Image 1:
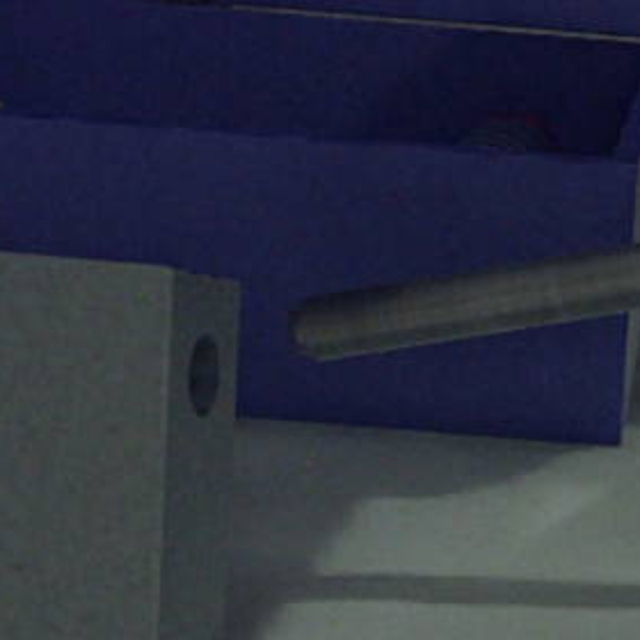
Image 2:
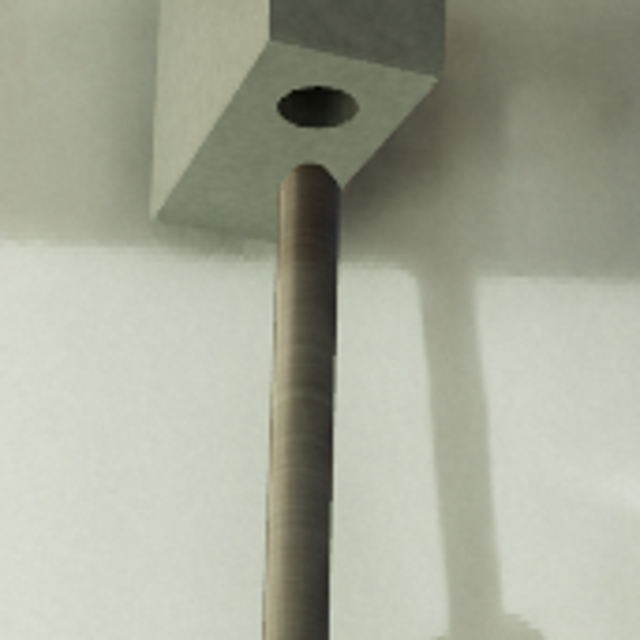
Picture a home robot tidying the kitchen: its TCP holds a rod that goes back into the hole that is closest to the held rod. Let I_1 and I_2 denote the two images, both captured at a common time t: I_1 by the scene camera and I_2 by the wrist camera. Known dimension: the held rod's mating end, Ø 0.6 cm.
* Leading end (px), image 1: [294, 332]
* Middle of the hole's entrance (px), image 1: [204, 375]
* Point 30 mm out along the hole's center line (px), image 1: [510, 403]
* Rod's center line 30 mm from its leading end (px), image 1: [602, 281]
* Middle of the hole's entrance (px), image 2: [317, 108]
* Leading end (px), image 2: [310, 175]
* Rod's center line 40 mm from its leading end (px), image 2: [298, 551]
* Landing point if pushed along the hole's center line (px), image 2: [314, 78]
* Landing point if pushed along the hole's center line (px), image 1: [197, 323]

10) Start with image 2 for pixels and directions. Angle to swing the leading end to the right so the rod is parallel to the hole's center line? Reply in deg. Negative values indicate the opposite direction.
1

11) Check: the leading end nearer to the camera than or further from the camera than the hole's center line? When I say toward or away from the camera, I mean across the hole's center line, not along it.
Nearer

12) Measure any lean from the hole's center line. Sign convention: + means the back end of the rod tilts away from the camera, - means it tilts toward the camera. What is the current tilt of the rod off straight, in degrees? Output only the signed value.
-14

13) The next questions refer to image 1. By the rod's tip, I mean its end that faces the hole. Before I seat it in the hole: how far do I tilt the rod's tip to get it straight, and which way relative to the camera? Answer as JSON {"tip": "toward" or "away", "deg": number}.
{"tip": "toward", "deg": 4}

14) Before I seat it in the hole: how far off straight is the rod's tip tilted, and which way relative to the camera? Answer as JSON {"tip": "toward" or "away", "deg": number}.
{"tip": "away", "deg": 4}

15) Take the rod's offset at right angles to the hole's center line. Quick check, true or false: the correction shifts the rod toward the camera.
False
